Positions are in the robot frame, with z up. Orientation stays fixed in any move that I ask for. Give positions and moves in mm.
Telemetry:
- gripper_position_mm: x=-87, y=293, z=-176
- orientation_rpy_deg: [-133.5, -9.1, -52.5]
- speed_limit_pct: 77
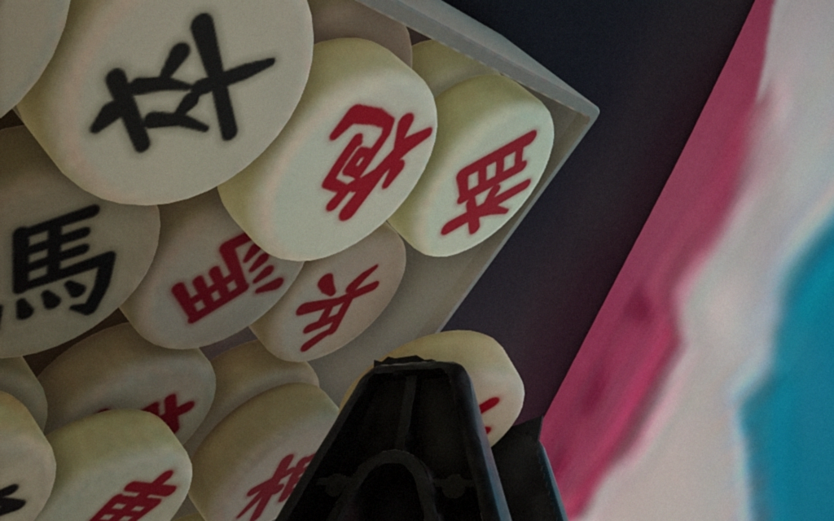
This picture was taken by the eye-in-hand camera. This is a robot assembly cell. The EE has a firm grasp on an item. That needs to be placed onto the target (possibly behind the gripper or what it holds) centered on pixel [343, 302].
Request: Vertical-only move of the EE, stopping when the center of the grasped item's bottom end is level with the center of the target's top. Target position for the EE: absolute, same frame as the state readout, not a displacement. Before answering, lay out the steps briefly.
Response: Now at x=-87, y=293, z=-176
Move by x=0, y=0, z=-17
x: -87 + 0 = -87
y: 293 + 0 = 293
z: -176 - 17 = -193
=> x=-87, y=293, z=-193
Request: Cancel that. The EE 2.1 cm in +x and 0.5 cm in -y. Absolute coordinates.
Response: x=-66, y=288, z=-176
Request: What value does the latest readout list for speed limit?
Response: 77%
